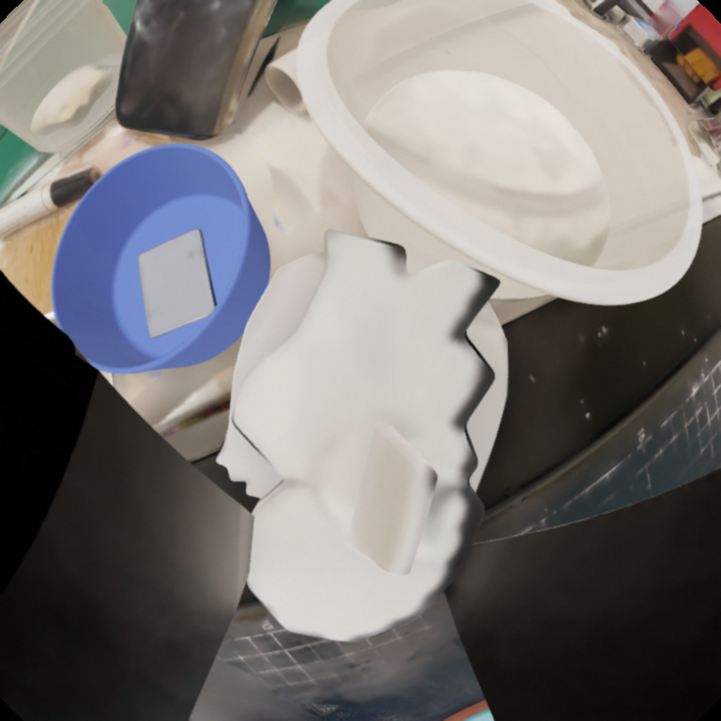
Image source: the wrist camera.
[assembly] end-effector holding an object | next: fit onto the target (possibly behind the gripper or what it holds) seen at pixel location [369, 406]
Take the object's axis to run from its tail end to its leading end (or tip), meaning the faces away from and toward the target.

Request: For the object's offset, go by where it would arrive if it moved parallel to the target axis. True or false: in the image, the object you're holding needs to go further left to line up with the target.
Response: False

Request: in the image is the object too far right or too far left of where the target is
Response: too far left

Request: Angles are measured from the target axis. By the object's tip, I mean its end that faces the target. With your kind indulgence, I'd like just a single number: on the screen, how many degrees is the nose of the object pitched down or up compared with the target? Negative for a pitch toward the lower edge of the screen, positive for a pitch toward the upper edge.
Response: +5°

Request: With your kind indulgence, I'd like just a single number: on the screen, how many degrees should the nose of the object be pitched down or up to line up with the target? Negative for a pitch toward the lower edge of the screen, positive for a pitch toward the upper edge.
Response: -5°

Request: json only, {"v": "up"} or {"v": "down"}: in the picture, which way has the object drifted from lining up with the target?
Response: {"v": "down"}

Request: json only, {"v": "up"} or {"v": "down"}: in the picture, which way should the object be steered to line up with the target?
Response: {"v": "up"}
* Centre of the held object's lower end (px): (363, 472)
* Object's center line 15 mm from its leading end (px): (368, 511)
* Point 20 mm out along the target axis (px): (373, 415)
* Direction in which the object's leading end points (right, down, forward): [-0.04, -0.06, 1.00]
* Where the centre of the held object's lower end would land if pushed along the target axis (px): (360, 440)
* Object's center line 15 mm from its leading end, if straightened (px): (366, 503)
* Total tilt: 5°
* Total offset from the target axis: 9.7 mm
